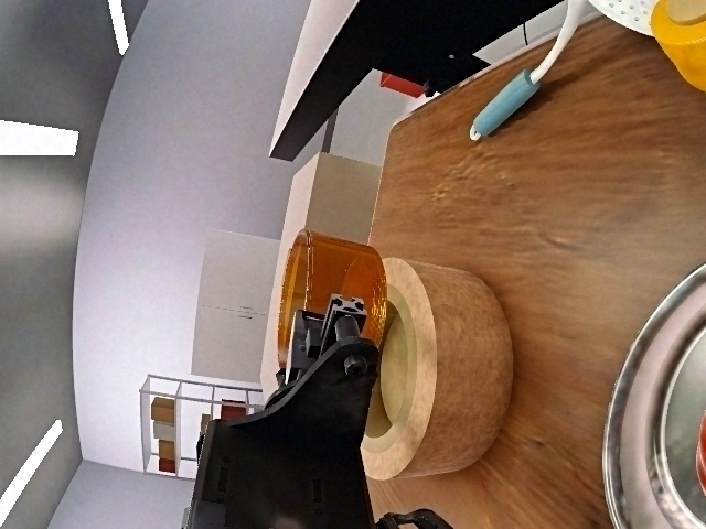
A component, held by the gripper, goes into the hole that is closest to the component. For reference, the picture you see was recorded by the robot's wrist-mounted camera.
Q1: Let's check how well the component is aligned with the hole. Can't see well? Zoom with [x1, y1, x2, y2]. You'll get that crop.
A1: [210, 139, 600, 529]
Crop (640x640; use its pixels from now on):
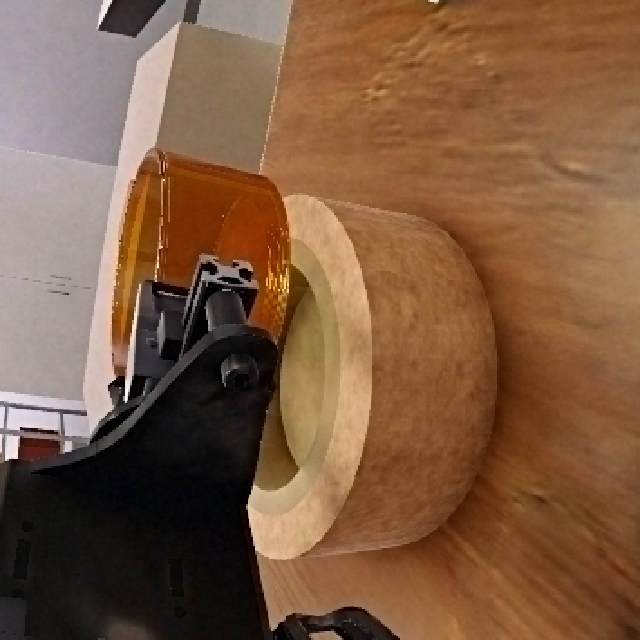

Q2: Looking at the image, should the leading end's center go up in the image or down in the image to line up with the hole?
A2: Down

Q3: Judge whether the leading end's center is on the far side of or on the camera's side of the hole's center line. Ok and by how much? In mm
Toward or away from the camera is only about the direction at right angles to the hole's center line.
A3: 1 mm to the far side

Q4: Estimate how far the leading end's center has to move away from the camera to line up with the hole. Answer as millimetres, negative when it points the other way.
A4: -1
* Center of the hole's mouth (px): (268, 375)
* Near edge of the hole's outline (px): (324, 389)
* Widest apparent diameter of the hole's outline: 229 px
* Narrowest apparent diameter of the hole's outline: 96 px
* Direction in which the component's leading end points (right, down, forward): [0.94, 0.16, 0.31]
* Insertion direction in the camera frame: [0.93, 0.16, 0.32]

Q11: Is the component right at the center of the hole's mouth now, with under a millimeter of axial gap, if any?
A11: No
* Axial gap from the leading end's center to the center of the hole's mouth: 12 mm
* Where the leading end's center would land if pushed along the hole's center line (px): (274, 288)
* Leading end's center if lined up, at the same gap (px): (236, 374)
